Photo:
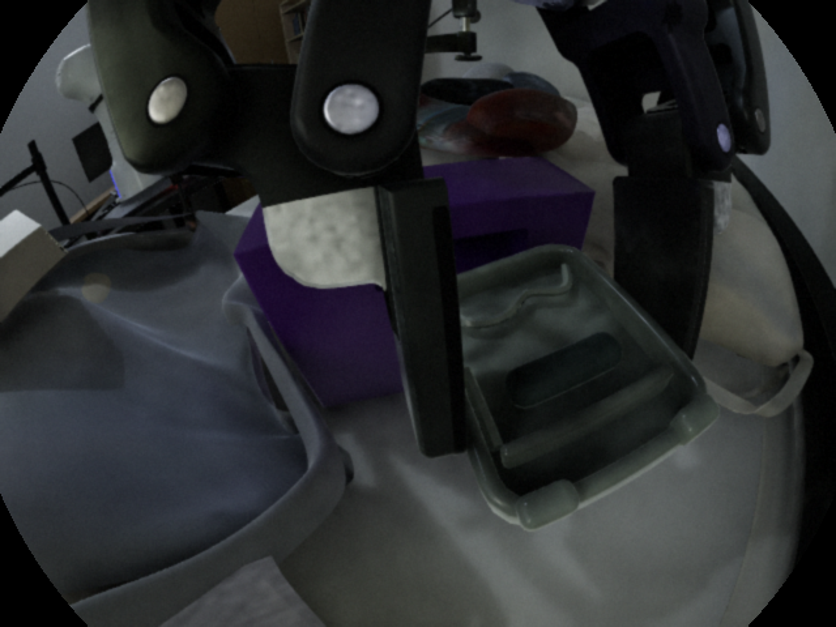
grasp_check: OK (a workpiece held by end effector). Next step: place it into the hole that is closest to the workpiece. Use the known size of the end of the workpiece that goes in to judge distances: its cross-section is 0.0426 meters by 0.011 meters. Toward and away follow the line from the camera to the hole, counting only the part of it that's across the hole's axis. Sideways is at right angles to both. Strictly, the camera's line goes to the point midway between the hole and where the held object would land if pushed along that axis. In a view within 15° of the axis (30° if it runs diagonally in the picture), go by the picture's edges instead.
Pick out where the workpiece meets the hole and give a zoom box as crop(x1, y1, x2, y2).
crop(190, 130, 670, 610)
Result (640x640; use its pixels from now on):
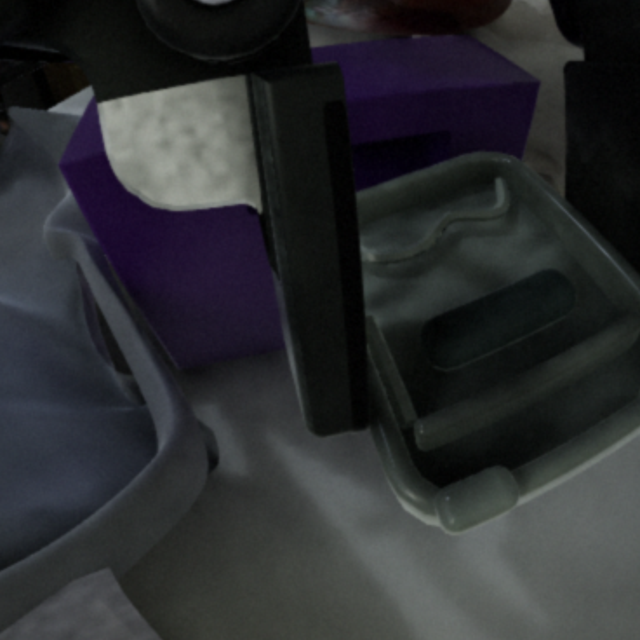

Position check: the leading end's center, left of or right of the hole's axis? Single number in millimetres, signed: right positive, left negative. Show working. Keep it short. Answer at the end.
Leading end at [406, 195], hole at [351, 171]
Gap along the axis ≈ 8.6 mm
Pushed straight in, it lands at [390, 170]
Its miss has a component of 33.8 px right
Scale that way ≈ 4.9 px/mm
Offset = 33.8 / 4.9 = 6.9 mm
Answer: 6.9

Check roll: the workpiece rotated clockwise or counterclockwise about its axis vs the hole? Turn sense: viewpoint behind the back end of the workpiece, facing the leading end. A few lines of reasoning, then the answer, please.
Across its leading end, its midline runs from [323, 225] to [481, 168]
Matched to the hole, that would run from [320, 212] to [480, 181]
So it's rolled about 11° counterclockwise
Answer: Counterclockwise

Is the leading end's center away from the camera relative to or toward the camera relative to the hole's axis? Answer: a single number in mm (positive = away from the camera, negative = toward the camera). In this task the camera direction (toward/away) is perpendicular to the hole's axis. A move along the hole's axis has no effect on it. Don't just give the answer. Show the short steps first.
Leading end at [406, 195], hole at [351, 171]
Gap along the axis ≈ 8.6 mm
Pushed straight in, it lands at [390, 170]
Its miss has a component of 18.7 px away from the camera
Scale that way ≈ 3.79 px/mm
Offset = 18.7 / 3.79 = 4.9 mm
Answer: 4.9

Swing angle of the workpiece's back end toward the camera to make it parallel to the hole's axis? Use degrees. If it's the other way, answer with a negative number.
-4

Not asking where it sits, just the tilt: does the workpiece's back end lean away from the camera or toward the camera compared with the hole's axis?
Toward

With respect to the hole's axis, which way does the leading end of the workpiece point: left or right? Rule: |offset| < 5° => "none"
none

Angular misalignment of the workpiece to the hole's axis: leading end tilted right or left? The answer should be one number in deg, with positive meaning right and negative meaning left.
-2

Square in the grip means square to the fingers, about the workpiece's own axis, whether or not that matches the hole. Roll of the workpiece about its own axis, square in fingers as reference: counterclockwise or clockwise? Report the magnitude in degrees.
Counterclockwise, 11°

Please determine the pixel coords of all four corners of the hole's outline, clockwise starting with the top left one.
[236, 166], [452, 129], [445, 177], [248, 216]

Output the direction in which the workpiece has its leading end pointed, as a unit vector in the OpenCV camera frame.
[-0.20, -0.63, 0.75]

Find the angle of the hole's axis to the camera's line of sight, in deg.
39°

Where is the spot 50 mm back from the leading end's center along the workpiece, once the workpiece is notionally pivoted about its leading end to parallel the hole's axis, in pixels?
[538, 442]
